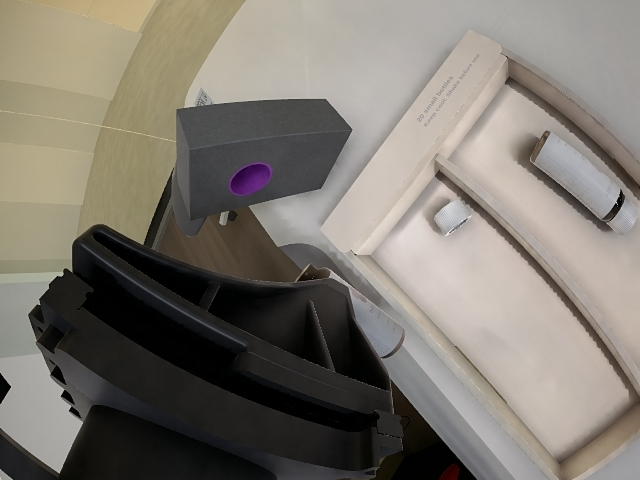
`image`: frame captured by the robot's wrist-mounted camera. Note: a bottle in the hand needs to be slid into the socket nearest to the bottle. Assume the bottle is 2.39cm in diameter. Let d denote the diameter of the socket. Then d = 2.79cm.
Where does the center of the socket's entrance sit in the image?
(250, 179)
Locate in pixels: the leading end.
(301, 274)
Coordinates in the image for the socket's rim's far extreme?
(256, 190)
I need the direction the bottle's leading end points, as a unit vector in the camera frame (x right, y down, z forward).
[-0.77, -0.63, -0.10]
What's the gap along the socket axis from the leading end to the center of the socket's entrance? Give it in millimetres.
72 mm
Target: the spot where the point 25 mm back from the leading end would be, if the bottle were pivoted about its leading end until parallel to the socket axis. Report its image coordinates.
(324, 314)
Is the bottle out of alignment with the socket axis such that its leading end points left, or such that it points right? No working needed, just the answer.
left
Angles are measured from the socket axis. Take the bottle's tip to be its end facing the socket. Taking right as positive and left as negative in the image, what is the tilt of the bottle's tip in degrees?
-23°
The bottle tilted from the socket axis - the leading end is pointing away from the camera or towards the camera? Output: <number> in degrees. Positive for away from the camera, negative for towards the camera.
-22
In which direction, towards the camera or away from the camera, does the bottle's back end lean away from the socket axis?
away
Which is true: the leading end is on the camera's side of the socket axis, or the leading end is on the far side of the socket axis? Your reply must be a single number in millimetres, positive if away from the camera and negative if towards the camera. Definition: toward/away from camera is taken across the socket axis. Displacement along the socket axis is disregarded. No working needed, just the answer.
0
